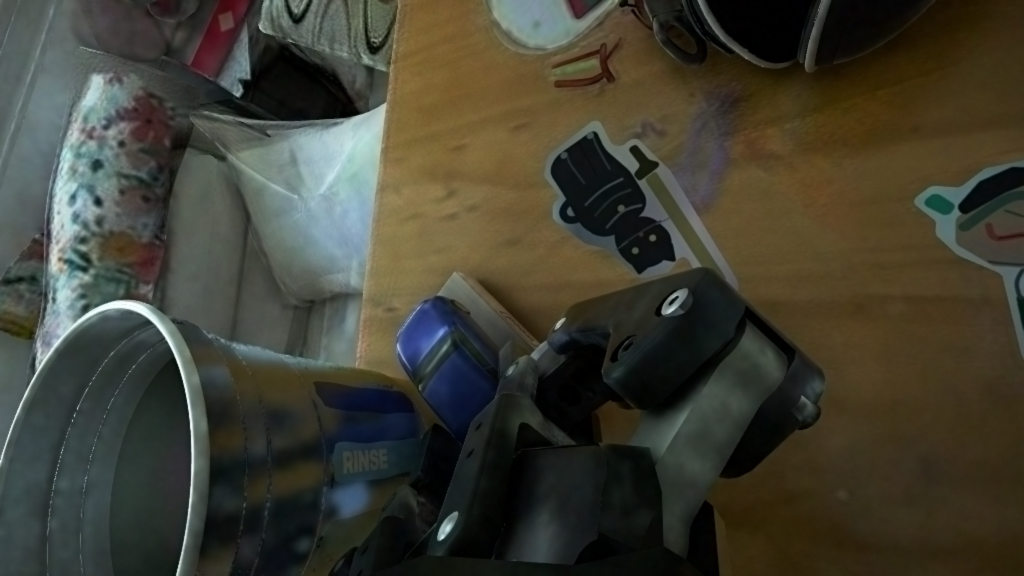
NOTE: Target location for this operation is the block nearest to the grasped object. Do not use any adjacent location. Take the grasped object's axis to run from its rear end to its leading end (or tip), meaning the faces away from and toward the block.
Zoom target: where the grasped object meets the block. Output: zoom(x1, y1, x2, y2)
zoom(330, 220, 680, 570)
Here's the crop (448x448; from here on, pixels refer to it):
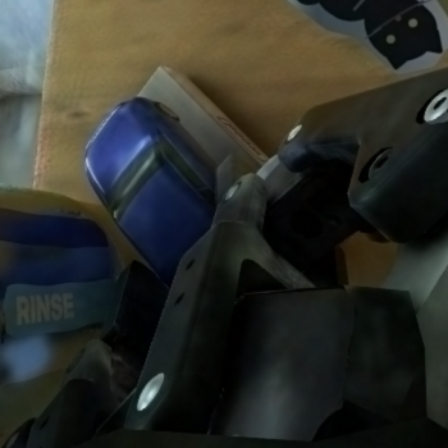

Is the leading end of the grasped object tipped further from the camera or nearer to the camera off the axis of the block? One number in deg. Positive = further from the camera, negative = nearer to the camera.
0

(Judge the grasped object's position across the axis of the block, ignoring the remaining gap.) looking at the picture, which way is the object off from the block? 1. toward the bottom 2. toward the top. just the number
1

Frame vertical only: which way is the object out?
Toward the bottom

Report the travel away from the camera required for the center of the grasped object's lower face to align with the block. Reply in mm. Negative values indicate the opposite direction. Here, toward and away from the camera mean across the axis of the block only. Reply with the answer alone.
-1.5
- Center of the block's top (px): (207,166)
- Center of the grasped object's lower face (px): (185,198)
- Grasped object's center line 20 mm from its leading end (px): (144,194)
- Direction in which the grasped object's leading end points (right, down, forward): [0.48, 0.19, 0.86]
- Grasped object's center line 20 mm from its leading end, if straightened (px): (144,193)
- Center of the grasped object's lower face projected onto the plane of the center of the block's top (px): (198,199)
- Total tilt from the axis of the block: 1°
